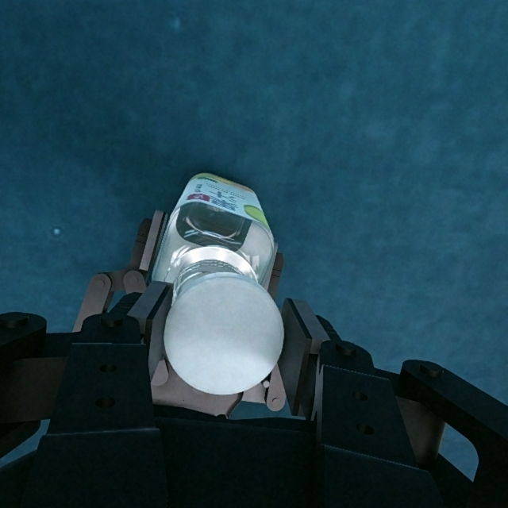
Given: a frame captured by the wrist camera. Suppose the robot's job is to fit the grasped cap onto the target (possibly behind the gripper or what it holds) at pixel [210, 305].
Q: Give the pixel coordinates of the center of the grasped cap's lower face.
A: (224, 328)
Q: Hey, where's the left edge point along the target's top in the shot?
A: (171, 304)
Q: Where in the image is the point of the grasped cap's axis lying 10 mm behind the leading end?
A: (224, 335)
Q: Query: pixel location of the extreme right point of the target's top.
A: (248, 307)
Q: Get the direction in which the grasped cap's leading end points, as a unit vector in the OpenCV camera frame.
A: [-0.09, -0.05, 0.99]
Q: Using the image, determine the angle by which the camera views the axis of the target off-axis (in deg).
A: 27°
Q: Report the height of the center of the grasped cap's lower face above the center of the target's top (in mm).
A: 31.8 mm
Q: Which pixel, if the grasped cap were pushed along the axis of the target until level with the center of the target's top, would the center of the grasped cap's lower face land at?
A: (224, 290)
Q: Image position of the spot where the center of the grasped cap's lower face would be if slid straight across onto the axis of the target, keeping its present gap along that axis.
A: (206, 346)
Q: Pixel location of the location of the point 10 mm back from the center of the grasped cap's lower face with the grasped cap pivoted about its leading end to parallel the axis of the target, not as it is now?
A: (224, 343)
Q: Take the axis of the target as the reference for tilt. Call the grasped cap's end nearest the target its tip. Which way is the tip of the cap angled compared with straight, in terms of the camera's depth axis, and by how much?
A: Away from the camera, 16°
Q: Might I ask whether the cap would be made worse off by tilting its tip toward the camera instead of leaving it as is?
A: No
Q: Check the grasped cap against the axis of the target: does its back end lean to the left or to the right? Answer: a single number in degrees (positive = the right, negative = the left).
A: 0
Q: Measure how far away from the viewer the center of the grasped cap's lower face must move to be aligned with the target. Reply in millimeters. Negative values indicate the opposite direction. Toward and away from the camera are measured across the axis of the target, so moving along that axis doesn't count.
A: 7.5
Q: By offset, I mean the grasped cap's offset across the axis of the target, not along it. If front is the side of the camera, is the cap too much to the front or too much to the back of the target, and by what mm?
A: Too much to the front, 7.5 mm.
